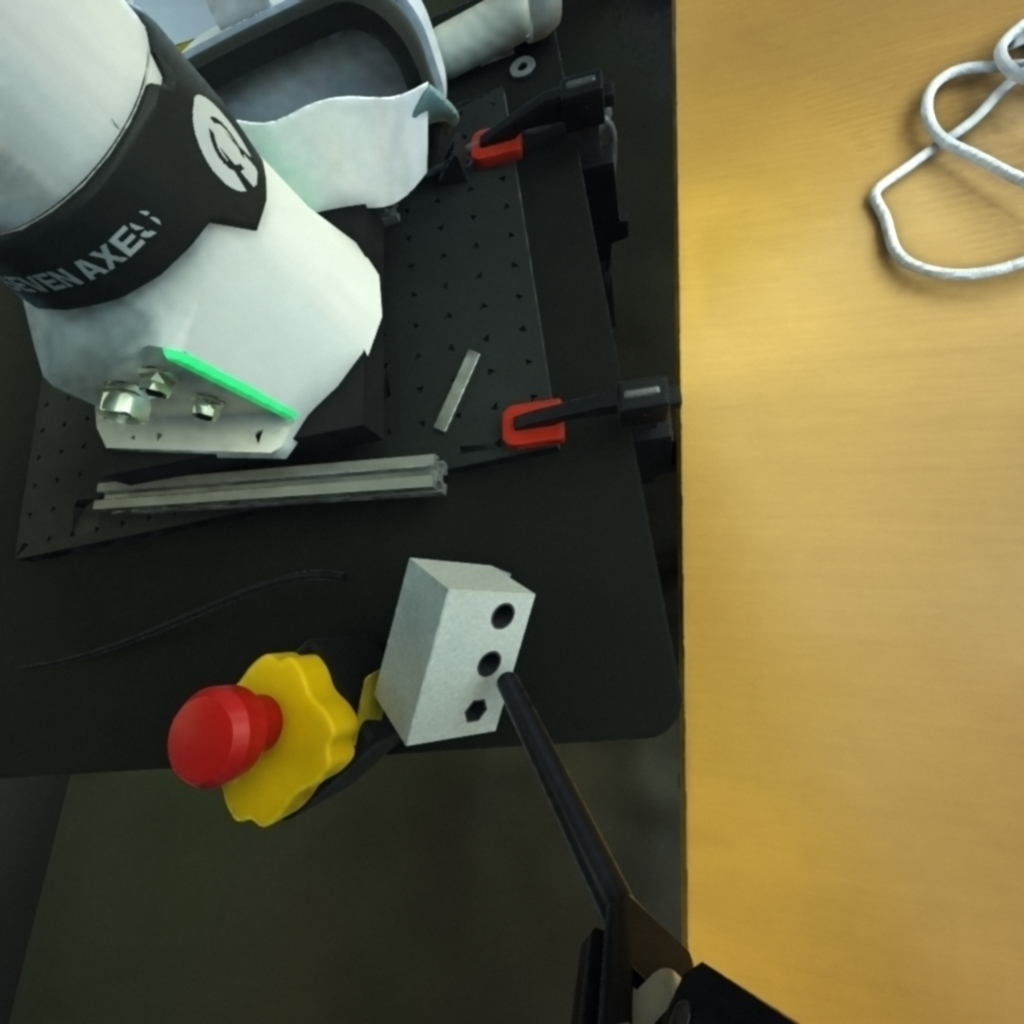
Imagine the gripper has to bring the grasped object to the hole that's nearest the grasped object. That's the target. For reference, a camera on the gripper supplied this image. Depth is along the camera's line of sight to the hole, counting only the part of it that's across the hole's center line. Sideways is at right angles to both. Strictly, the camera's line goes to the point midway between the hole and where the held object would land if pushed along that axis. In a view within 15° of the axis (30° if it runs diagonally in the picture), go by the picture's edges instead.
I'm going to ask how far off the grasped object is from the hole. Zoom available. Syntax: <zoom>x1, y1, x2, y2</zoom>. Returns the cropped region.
<zoom>470, 630, 580, 740</zoom>
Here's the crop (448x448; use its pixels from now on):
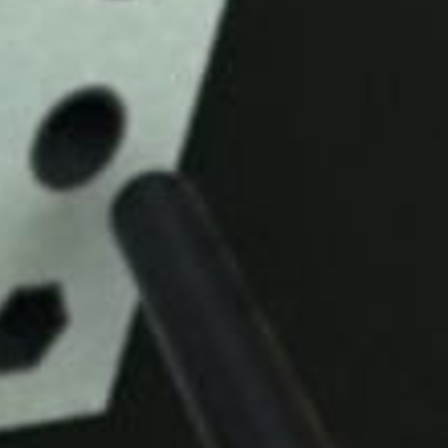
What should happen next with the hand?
Tilt the grasped object's rear end 14.8° up in the image and 5.3° farther from the camera, pivoting on its leading end. Shift the grasped object 2.3 mm closer to the camera. Then guide it straight in.
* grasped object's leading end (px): (145, 195)
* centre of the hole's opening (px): (79, 138)
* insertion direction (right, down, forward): [-0.57, -0.25, 0.78]
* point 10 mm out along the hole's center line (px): (129, 185)
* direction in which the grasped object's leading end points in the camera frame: [-0.34, -0.36, 0.87]
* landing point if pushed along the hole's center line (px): (92, 145)
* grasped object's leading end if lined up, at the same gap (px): (131, 188)
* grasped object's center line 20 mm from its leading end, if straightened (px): (258, 300)
